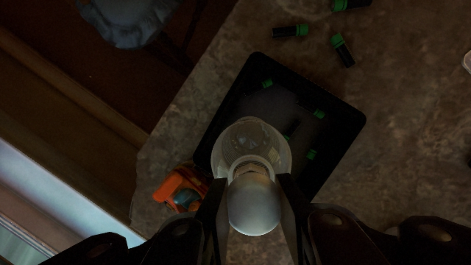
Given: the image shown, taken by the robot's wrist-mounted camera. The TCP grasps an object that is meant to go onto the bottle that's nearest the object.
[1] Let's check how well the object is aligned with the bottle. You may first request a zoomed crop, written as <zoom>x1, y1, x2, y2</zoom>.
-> <zoom>190, 140, 290, 240</zoom>
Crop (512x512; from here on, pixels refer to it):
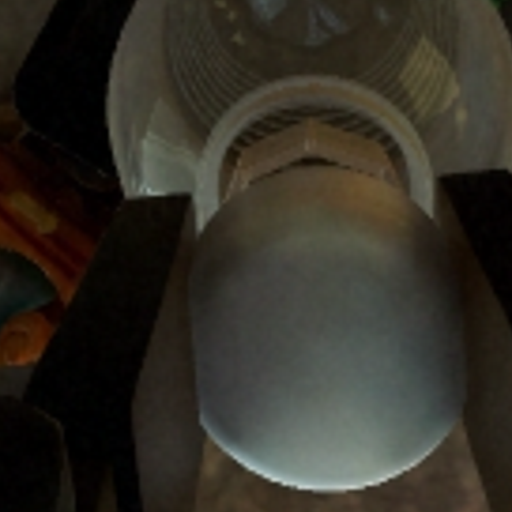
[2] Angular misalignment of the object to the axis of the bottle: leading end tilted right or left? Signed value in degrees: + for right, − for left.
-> -1
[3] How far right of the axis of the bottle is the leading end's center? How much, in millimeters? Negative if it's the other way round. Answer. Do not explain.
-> 0
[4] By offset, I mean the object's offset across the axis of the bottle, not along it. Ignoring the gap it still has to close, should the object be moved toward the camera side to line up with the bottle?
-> Yes
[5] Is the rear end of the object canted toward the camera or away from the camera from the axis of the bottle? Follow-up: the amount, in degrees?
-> Toward, 1 deg
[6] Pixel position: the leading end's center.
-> (320, 299)
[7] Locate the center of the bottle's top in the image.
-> (315, 240)
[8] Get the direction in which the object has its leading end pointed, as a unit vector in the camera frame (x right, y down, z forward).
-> [0.05, -0.11, 0.99]
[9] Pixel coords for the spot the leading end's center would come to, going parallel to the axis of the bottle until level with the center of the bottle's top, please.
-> (319, 267)
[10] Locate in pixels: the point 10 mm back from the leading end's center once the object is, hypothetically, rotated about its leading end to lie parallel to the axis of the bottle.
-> (323, 354)
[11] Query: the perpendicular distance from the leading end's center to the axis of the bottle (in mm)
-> 3 mm
